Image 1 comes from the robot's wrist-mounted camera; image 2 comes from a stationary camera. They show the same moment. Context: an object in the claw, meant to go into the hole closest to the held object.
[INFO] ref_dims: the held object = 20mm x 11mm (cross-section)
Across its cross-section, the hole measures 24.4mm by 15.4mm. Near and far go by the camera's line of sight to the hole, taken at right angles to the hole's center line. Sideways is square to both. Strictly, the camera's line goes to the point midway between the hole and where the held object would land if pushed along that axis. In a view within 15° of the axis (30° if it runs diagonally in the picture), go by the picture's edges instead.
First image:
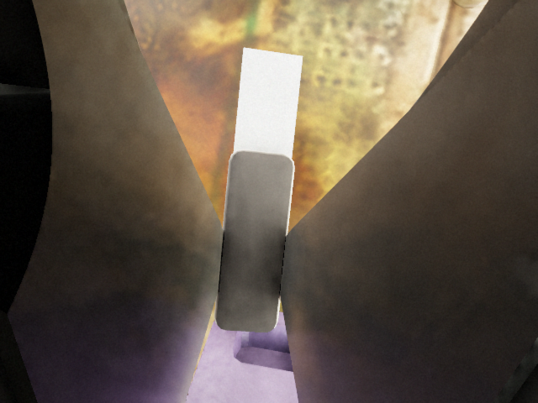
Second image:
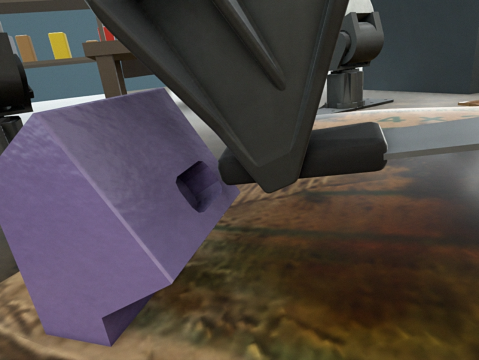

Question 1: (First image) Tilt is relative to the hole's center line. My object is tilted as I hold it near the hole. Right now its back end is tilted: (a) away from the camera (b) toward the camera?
a

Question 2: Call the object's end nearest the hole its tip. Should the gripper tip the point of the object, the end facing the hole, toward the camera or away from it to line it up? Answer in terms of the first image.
Away from it

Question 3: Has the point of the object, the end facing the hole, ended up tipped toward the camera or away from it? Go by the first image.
Toward the camera

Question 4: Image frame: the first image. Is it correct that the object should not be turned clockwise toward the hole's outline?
No

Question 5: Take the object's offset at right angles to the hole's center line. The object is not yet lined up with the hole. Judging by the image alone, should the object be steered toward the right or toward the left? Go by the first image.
Toward the right

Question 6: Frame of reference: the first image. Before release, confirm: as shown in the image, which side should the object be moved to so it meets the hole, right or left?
Right

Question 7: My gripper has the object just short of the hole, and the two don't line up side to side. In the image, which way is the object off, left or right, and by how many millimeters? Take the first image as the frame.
Left, 9.0 mm
